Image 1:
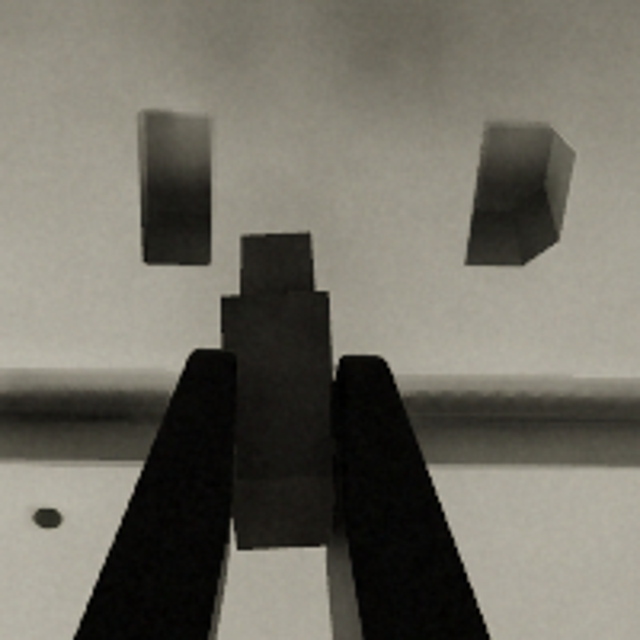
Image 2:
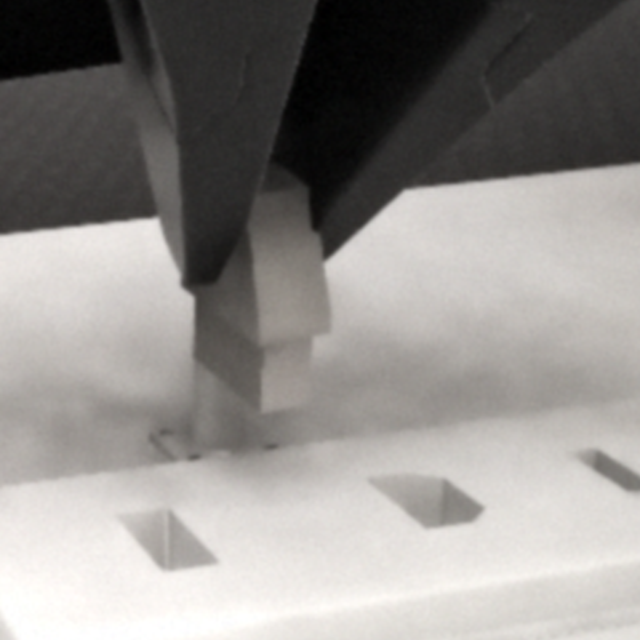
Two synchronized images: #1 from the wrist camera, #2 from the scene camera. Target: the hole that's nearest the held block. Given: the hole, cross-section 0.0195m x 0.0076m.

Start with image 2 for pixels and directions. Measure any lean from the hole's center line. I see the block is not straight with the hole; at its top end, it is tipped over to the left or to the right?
It is tipped to the right.

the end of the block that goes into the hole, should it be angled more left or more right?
right

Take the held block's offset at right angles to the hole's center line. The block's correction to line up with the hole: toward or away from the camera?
Toward

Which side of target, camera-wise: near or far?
Far.

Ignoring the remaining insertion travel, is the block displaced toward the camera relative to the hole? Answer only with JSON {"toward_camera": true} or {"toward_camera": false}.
{"toward_camera": false}

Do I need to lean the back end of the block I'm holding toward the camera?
No.

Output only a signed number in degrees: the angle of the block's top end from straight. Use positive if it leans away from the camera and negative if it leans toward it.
-5

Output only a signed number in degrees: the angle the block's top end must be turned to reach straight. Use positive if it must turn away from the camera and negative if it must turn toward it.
5

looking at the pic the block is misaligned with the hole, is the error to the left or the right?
to the right

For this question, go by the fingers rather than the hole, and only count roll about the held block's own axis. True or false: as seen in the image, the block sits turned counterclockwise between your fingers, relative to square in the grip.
True

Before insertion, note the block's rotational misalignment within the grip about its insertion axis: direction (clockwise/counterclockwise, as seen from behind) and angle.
Counterclockwise, 7°

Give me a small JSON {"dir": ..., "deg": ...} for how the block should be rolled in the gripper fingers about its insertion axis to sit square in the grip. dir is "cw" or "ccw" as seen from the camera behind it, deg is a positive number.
{"dir": "cw", "deg": 7}

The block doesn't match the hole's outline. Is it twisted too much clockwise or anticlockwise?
anticlockwise

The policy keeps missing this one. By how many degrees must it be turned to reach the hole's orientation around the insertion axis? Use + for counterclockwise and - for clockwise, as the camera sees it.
-6°

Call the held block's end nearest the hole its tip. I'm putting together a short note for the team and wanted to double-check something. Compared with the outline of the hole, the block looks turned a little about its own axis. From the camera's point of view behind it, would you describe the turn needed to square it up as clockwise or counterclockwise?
Clockwise
